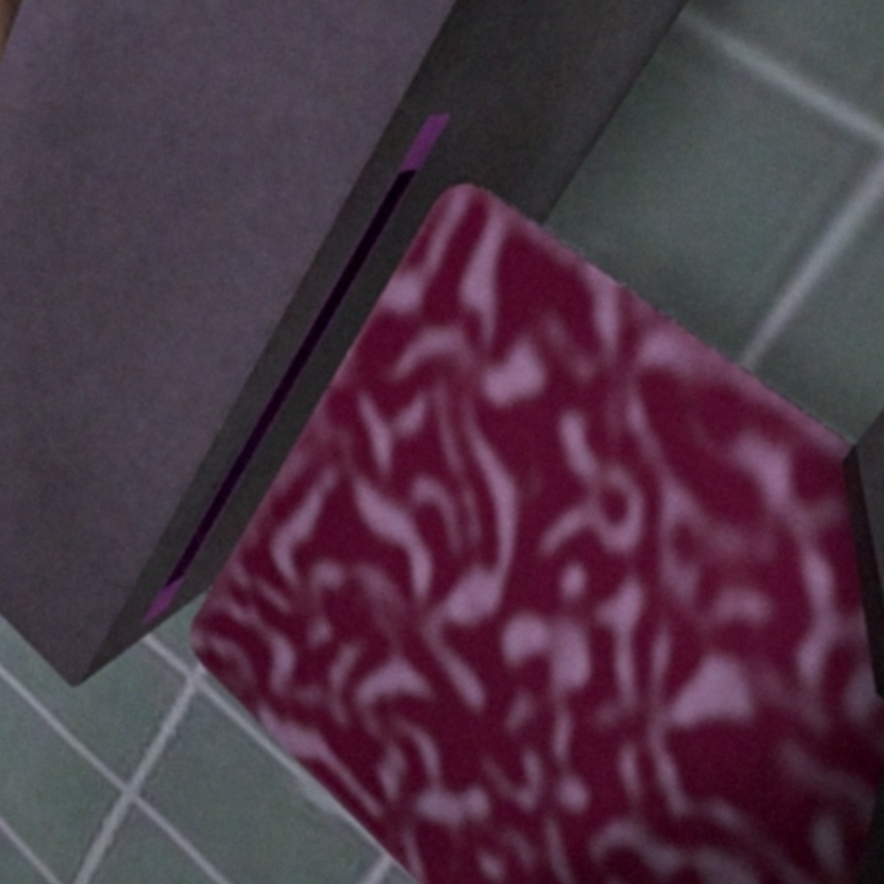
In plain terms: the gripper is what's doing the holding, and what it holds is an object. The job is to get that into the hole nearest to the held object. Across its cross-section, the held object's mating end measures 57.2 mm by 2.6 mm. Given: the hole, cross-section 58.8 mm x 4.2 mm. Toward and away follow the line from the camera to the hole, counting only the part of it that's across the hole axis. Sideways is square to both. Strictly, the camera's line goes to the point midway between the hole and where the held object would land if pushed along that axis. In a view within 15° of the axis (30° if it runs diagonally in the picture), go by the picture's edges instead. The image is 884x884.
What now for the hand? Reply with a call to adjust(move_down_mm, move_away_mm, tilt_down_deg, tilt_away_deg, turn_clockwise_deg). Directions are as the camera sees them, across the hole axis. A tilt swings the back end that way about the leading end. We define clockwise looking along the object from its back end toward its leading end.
adjust(0.4, 8.7, 0, 6, -8)
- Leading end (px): (312, 422)
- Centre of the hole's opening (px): (278, 398)
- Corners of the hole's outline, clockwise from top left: (398, 172), (419, 165), (184, 575), (161, 591)
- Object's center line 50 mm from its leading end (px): (765, 809)
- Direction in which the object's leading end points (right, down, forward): [-0.73, -0.56, 0.39]
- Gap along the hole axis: 6.5 mm
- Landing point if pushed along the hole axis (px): (263, 379)
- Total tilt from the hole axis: 6°
